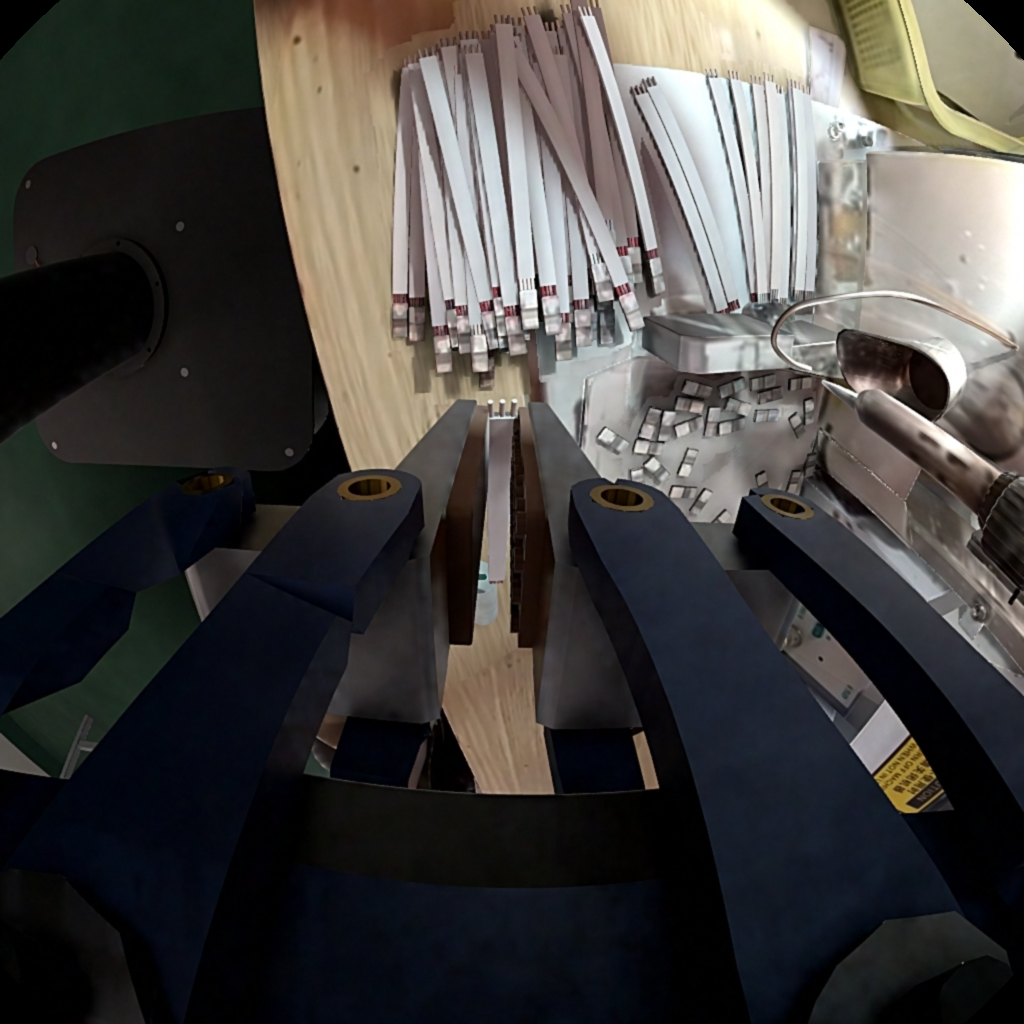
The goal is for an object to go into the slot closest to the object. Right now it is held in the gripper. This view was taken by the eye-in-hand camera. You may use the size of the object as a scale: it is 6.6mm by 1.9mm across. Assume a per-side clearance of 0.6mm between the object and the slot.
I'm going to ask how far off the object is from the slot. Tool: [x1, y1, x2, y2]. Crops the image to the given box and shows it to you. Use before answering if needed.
[440, 540, 550, 650]
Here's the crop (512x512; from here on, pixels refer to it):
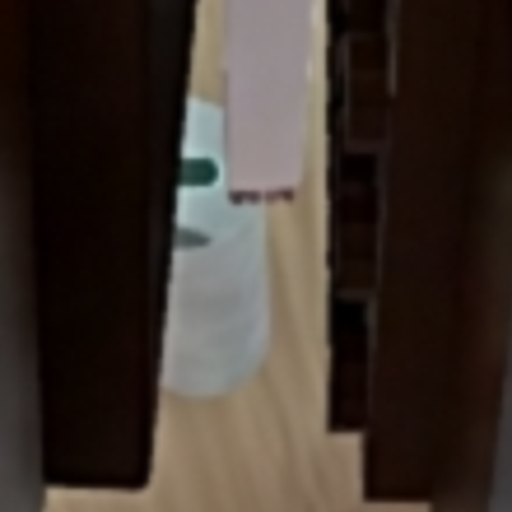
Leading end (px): (262, 197)
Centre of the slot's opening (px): (179, 172)
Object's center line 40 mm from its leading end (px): (268, 17)
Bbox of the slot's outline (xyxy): [139, 157, 219, 188]
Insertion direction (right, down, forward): [-0.02, 0.49, 0.87]
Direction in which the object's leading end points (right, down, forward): [-0.04, 0.45, 0.89]
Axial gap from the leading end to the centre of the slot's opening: 18 mm
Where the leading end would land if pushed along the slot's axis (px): (265, 263)
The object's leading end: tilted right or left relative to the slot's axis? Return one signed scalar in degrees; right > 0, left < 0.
-1
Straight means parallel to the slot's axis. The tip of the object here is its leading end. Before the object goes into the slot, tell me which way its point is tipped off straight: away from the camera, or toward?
Away
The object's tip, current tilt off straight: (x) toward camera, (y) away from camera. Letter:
y
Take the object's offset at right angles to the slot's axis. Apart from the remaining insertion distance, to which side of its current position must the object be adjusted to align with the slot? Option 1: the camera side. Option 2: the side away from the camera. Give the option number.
2
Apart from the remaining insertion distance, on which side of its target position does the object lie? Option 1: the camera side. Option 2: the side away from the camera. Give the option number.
1
